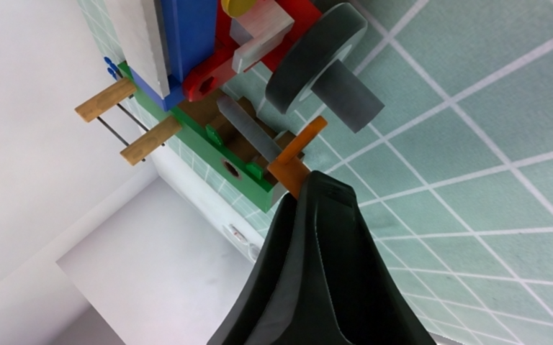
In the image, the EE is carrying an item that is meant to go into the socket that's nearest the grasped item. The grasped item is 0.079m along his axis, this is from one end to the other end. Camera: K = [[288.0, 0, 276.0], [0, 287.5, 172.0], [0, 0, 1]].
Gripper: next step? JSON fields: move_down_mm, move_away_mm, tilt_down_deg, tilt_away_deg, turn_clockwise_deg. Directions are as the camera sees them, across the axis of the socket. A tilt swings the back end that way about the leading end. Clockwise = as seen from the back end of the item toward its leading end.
{"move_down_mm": 0.0, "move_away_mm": -6.1, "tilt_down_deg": -1, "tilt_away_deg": 1, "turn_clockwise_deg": 0}
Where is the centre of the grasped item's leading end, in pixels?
[220, 98]
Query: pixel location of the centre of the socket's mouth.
[207, 85]
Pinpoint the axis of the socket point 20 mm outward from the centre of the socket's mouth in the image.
[240, 118]
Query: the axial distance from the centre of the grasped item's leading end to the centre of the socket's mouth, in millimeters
5.5 mm
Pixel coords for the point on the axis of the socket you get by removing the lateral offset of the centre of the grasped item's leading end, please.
[216, 94]
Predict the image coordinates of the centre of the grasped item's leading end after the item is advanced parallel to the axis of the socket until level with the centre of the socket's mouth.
[211, 89]
